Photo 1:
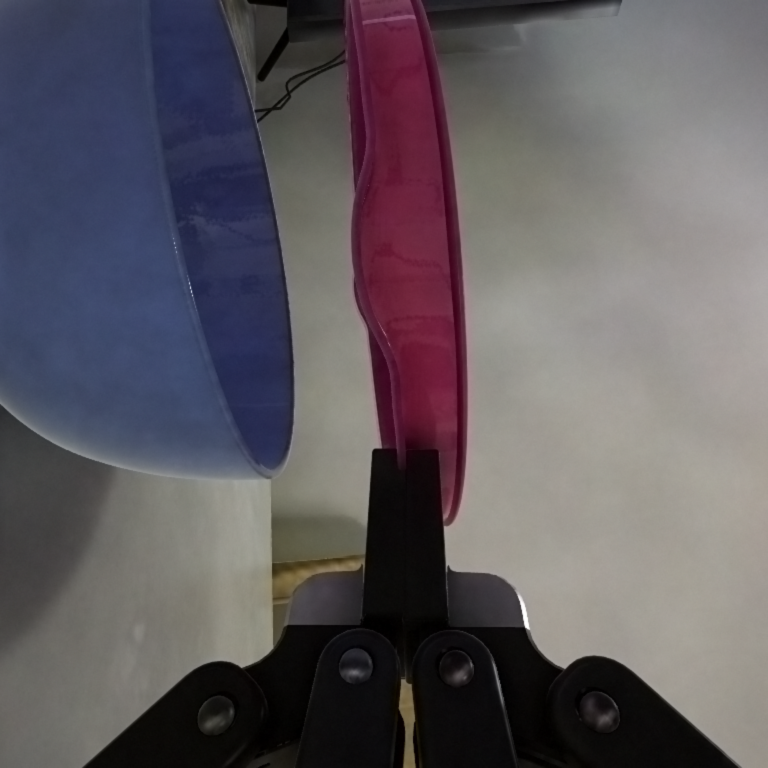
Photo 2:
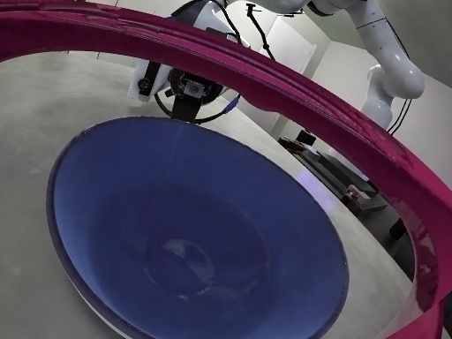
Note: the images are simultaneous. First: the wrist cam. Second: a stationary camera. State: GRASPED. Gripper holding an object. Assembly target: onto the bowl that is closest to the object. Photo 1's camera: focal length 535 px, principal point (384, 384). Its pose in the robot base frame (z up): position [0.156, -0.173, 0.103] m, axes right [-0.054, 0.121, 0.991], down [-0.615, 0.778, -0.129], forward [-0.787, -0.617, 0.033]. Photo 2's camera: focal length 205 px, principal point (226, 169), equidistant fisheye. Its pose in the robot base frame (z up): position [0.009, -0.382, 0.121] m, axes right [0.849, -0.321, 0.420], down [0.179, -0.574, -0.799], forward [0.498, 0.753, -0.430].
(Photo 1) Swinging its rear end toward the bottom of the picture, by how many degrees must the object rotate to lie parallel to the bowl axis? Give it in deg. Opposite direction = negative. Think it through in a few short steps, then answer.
Leading end at (351, 284)
20 mm back along its center line: (411, 278)
If it were straight, that would be at (411, 277)
The difference has a component of 1.6 px toward the bottom of the picture
At about 3.04 px/mm, that's 1.6 / 3.04 = 0.5 mm
Its rear end leans asin(0.5 / 20) = 1° that way, so its leading end points toward the top of the picture
Final answer: -1

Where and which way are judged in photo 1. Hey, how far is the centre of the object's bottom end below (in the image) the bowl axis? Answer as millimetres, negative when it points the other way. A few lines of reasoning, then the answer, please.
Leading end at (351, 284), bowl at (250, 234)
Gap along the axis ≈ 28.8 mm
Pushed straight on, it lands at (265, 295)
Its miss has a component of 61.9 px toward the bottom of the picture
Scale that way ≈ 3.23 px/mm
Offset = 61.9 / 3.23 = 19.2 mm
Final answer: 19.2

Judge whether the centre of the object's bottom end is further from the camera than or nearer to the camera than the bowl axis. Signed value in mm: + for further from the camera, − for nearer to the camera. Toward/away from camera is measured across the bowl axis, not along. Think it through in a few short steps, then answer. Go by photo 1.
Photo 1: leading end at (351, 284), bowl at (250, 234)
Photo 2: leading end at (208, 113), bowl at (226, 186)
Let g be the gap along the axis, d the offset away from photo 1's camera, and s the offset downward in photo 1
s ≈ 19.1 mm
In photo 1 it looks 29.6 mm out along the axis: 0.99 g + 0.17 d - 0.01 s = 29.6
In photo 2 it looks 21.2 mm out along the axis: 0.87 g - 0.49 d + 0.02 s = 21.2
Solving: g = 28.7 mm, d = 8.4 mm
Final answer: 8.4

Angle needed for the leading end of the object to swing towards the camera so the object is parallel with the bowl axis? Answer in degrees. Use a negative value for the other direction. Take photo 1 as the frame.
0

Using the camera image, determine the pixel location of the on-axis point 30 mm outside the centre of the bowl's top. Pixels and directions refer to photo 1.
(347, 223)

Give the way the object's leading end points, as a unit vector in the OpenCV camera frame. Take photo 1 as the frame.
[-0.99, 0.10, -0.04]

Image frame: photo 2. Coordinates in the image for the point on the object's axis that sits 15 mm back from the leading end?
(224, 77)

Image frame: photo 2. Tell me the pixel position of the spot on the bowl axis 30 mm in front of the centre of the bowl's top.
(256, 130)

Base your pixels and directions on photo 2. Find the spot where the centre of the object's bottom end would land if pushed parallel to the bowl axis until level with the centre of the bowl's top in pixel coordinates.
(183, 172)

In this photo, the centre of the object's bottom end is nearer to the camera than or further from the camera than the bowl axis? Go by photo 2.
nearer
